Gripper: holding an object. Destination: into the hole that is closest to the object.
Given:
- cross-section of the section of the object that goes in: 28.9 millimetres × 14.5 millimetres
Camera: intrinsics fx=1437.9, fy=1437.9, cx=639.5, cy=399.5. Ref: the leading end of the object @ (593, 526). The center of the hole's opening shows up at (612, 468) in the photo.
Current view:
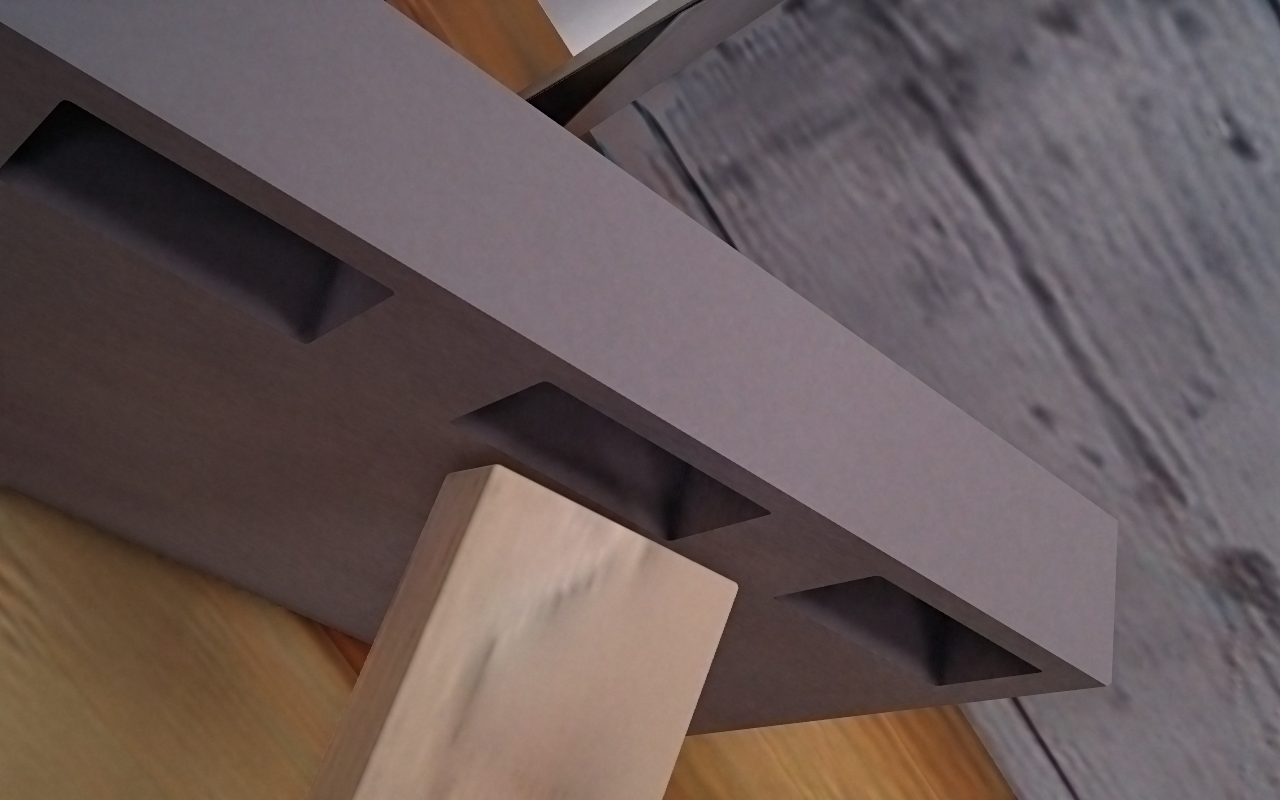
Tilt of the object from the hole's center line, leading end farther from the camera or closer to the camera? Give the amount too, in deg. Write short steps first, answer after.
If it were straight, the object would be seen about 67° from end-on
It's seen about 79° from end-on
Its tail end leans 79 - 67 = 12° farther from the camera, so its leading end points closer to the camera
So: Closer, 12 deg

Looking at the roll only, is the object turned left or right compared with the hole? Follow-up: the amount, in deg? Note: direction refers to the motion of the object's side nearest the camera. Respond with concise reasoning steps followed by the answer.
Across its leading end, its midline runs from (470, 466) to (707, 583)
Matched to the hole, that would run from (481, 465) to (694, 582)
So it's rolled about 10° left
So: Left, 10 deg

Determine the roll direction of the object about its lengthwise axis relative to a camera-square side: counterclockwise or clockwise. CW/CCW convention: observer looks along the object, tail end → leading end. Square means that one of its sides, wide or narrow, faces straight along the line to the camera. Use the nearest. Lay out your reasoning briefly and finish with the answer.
Across its leading end, its midline runs from (470, 466) to (707, 583)
Square to the camera, that would run from (461, 474) to (725, 579)
So it's rolled about 22° clockwise
So: Clockwise

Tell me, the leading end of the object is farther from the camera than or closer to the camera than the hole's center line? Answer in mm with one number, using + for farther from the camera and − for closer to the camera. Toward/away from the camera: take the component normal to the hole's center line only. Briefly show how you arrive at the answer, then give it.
Leading end at (593, 526), hole at (612, 468)
Gap along the axis ≈ 6.0 mm
Pushed straight in, it lands at (605, 474)
Its miss has a component of 7.6 px farther from the camera
Scale that way ≈ 4.11 px/mm
Offset = 7.6 / 4.11 = 1.8 mm
So: 1.8

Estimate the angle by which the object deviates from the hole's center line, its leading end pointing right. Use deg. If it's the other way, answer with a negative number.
9

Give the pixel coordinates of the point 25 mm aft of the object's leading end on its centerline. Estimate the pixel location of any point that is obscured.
(499, 763)

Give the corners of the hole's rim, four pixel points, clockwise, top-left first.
(447, 422), (545, 379), (773, 513), (668, 541)

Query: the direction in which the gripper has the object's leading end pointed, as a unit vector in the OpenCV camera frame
[0.36, -0.89, 0.29]

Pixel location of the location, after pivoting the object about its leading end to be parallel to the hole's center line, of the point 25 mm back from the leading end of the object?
(538, 768)

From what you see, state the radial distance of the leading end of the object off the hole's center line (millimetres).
2.0 mm
